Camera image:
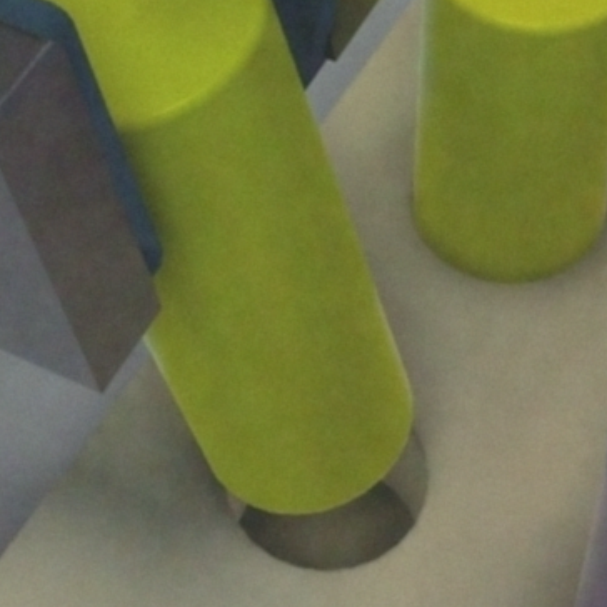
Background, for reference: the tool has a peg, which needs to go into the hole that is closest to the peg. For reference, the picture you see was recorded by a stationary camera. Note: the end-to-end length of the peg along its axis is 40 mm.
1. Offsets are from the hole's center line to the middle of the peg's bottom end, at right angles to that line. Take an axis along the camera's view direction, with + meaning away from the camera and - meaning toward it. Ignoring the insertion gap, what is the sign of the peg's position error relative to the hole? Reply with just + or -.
+
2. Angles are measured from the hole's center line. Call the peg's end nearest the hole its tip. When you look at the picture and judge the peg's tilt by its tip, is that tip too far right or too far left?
The tip is too far right.
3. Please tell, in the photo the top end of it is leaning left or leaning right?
left
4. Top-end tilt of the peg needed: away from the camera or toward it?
The top end needs tilting 3° toward the camera.
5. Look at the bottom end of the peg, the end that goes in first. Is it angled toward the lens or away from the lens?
toward
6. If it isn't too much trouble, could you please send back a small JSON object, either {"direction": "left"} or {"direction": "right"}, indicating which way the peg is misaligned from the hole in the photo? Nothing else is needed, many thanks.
{"direction": "left"}
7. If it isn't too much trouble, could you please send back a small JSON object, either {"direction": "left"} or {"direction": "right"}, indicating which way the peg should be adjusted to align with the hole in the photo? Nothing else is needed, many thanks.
{"direction": "right"}
